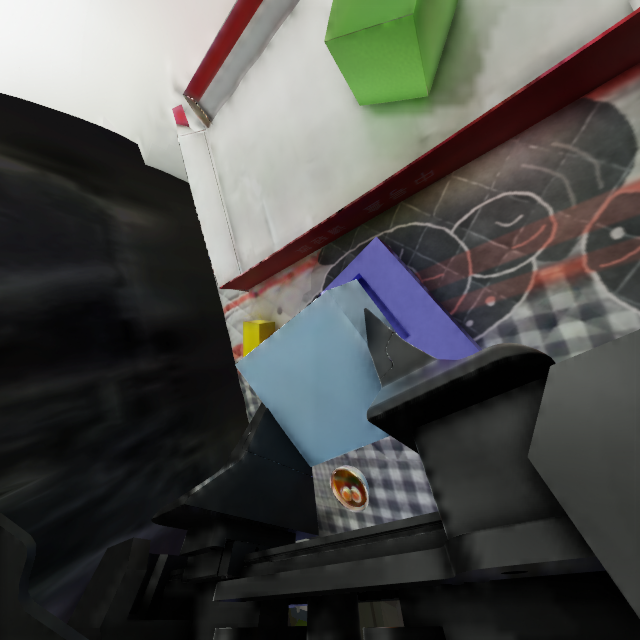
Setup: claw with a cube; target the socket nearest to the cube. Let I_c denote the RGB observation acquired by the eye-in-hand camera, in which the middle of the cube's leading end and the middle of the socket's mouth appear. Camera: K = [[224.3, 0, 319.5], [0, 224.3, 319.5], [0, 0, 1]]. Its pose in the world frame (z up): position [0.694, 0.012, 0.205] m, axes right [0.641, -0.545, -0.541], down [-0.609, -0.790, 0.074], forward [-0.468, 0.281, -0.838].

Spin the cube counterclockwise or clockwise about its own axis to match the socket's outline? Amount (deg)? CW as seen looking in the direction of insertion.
5° counterclockwise
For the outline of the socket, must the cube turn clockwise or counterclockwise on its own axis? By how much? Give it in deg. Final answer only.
5° counterclockwise
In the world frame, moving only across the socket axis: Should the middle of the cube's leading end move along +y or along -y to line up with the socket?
+y
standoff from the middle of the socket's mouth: 42.7 mm
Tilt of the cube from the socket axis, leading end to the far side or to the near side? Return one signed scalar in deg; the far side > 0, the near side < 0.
10
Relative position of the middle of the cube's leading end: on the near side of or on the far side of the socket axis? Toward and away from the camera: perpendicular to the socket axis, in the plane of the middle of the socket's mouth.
near side
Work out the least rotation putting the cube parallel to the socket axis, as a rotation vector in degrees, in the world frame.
[-15, -4, 0]
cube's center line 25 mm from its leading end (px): (338, 358)
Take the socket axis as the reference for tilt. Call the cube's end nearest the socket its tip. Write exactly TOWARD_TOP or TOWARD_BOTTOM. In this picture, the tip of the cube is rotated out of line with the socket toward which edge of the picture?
TOWARD_TOP
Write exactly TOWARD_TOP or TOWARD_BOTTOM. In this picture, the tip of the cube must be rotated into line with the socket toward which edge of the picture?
TOWARD_BOTTOM
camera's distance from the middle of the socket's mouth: 19.3 cm
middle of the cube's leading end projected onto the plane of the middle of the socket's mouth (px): (370, 334)
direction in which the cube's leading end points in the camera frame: [0.33, -0.24, 0.91]
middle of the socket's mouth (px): (354, 326)
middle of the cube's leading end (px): (347, 343)
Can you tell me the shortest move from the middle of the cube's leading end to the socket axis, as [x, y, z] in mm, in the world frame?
[-7.0, 13.8, 0.0]
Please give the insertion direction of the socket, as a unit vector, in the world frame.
[0.00, 0.00, -1.00]
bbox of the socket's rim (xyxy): [311, 272, 410, 377]
